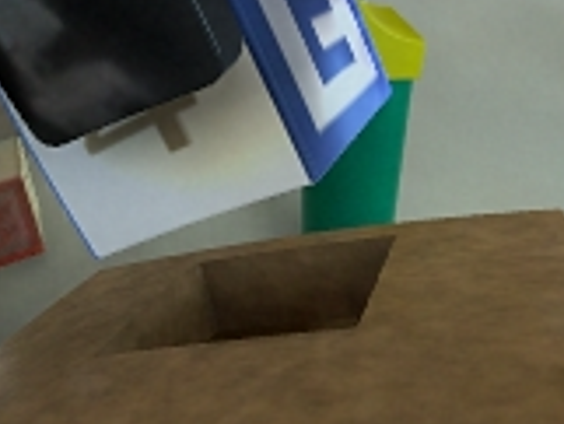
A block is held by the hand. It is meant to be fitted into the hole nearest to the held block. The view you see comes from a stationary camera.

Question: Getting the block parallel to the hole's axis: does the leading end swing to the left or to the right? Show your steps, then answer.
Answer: Leading end at [250, 167]
10 mm back along its center line: [213, 93]
If it were straight, that would be at [232, 86]
The difference has a component of 19.9 px to the left
At about 8.84 px/mm, that's 19.9 / 8.84 = 2.3 mm
Its rear end leans asin(2.3 / 10) = 13° that way, so its leading end points to the right
Answer: left
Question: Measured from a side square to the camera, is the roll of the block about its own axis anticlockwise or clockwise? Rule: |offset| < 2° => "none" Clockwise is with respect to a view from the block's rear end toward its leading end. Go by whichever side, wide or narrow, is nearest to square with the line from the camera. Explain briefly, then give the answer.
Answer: Across its leading end, its midline runs from [157, 203] to [365, 129]
Square to the camera, that would run from [138, 226] to [365, 114]
So it's rolled about 31° clockwise
Answer: clockwise
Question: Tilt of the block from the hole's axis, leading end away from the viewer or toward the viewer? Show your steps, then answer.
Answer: If it were straight, the block would be seen about 83° from end-on
It's seen about 79° from end-on
Its rear end leans 83 - 79 = 4° toward the viewer, so its leading end points away from the viewer
Answer: away
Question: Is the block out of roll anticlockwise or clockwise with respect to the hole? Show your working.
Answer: Across its leading end, its midline runs from [157, 203] to [365, 129]
Matched to the hole, that would run from [150, 209] to [368, 123]
So it's rolled about 8° clockwise
Answer: clockwise
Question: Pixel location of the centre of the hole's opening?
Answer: [257, 287]
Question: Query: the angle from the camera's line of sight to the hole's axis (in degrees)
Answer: 73°
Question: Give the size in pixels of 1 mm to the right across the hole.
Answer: 8.0
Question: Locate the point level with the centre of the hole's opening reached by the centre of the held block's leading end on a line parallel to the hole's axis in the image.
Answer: [277, 281]
